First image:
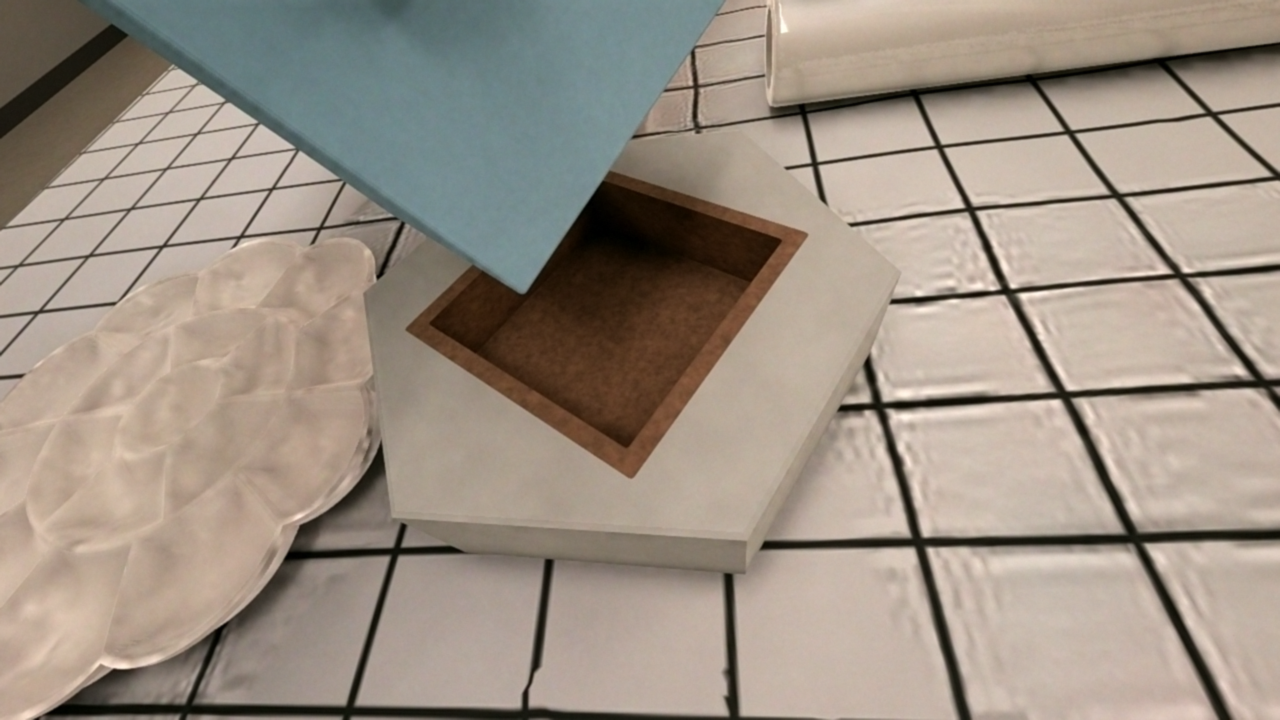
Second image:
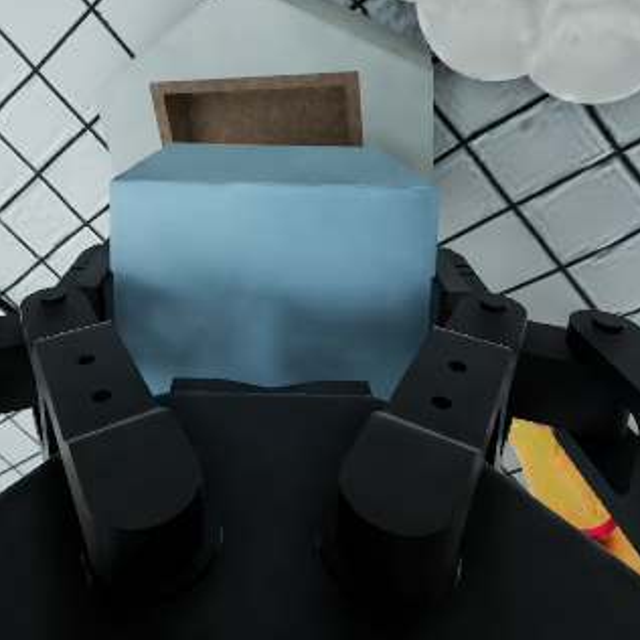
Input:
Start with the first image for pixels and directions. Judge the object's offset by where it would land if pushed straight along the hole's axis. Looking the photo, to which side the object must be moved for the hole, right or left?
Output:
Right
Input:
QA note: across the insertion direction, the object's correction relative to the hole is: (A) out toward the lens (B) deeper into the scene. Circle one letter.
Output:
A
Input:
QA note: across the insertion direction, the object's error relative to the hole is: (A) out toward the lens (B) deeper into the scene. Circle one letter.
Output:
B
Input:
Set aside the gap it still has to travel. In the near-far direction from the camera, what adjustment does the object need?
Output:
Move it nearer the camera.
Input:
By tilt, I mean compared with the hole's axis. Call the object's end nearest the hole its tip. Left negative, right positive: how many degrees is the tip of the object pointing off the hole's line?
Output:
22°
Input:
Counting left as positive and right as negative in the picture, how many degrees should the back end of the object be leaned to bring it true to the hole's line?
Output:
-22°
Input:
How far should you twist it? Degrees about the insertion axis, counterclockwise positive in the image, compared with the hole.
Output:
+6
